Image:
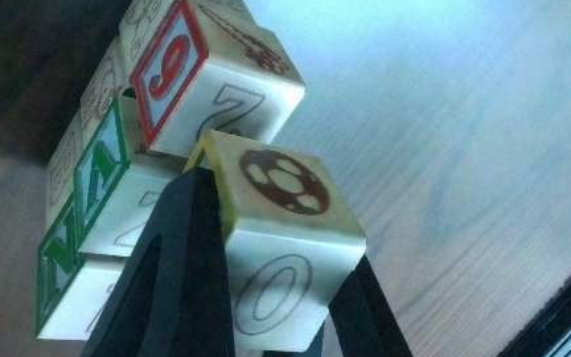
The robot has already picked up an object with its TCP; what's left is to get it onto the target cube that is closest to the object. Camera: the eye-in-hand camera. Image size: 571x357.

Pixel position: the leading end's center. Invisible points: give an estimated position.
(236, 191)
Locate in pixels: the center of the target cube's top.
(230, 120)
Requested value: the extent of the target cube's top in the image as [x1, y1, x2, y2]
[146, 55, 309, 175]
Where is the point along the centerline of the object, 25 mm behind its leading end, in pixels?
(266, 274)
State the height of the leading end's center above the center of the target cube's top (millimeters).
11 mm
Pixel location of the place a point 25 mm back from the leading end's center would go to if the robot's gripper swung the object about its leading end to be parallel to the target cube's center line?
(269, 284)
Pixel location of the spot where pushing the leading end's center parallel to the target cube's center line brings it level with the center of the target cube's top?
(224, 158)
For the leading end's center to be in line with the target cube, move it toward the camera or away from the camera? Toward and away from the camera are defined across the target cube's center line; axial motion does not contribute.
Toward
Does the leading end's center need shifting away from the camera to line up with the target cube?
No
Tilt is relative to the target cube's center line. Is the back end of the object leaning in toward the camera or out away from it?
toward
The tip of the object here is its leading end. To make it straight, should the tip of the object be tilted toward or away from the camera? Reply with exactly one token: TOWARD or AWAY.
TOWARD
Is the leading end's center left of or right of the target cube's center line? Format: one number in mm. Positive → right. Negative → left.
-5
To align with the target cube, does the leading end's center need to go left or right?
Right
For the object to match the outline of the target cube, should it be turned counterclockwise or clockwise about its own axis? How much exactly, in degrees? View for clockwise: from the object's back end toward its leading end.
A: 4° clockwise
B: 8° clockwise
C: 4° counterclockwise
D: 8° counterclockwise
A
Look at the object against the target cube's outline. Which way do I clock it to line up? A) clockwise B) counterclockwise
A
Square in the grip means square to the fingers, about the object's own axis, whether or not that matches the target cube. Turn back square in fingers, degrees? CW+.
+4°
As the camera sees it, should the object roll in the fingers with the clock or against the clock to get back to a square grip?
with the clock
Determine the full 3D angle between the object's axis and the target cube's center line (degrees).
7°
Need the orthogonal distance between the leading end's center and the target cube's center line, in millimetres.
12 mm
